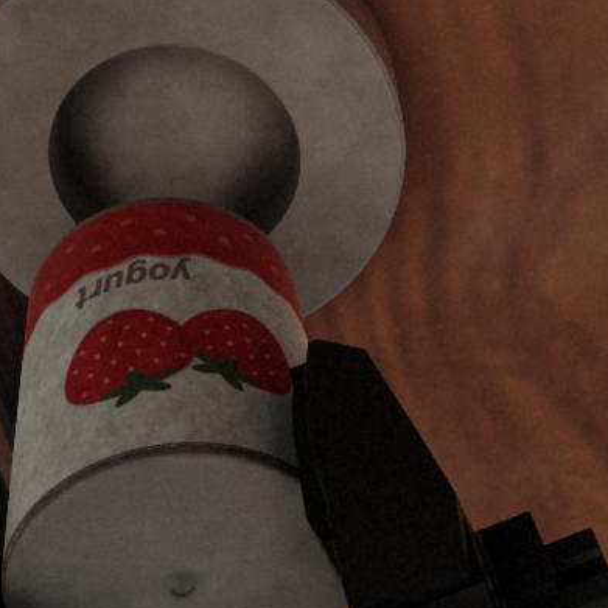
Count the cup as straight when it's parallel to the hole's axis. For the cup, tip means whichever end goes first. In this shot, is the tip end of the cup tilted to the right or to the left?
It's tilted to the left.

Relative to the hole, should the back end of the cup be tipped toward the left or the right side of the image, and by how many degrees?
Toward the left side, 7 degrees

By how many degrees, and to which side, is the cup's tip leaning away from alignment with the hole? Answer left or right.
7 degrees, left

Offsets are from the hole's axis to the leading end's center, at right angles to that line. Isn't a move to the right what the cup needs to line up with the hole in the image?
No

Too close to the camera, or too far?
Too far.

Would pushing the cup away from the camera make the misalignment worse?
Yes
